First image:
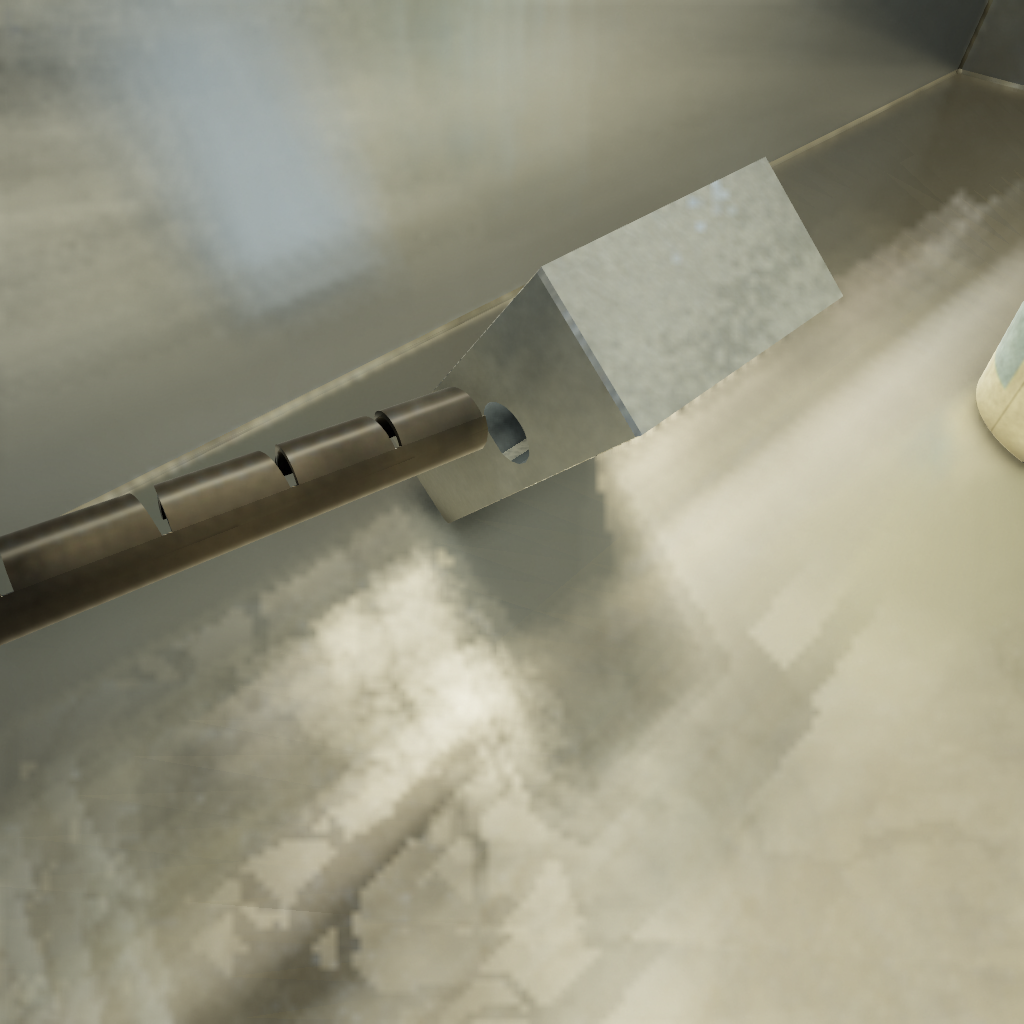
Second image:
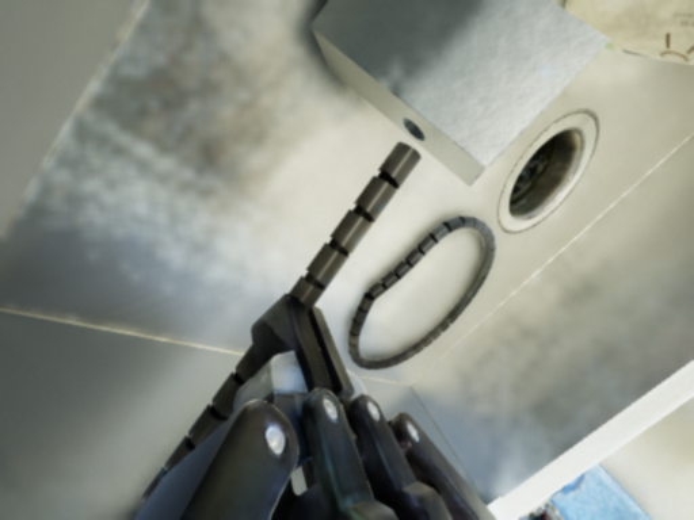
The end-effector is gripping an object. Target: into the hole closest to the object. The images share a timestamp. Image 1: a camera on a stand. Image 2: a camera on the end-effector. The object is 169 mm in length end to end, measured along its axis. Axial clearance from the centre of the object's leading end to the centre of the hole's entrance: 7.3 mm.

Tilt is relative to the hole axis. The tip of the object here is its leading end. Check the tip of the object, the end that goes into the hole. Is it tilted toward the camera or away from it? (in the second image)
Away from it
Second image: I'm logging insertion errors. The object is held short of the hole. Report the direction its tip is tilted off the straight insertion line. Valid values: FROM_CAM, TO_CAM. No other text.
FROM_CAM
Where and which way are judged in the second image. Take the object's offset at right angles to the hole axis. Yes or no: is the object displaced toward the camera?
Yes
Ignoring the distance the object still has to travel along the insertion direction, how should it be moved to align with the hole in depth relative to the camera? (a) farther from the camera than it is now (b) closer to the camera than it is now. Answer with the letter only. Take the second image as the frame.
a
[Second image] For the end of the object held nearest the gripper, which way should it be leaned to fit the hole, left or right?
left
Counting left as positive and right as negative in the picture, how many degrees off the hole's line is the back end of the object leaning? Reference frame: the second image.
-6°
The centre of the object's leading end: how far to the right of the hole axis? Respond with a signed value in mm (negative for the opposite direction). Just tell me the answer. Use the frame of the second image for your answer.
4
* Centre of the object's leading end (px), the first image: [467, 418]
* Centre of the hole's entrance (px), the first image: [506, 433]
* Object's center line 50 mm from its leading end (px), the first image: [125, 544]
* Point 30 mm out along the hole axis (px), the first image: [355, 525]
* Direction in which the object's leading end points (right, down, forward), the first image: [0.75, -0.37, 0.54]
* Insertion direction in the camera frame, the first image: [0.75, -0.51, 0.41]
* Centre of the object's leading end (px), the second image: [410, 148]
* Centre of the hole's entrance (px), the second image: [413, 129]
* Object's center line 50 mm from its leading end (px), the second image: [332, 255]
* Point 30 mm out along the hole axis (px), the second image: [361, 188]
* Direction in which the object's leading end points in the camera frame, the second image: [0.59, -0.81, -0.03]
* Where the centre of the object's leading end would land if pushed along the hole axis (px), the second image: [424, 133]
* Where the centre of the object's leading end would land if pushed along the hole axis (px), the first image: [502, 397]
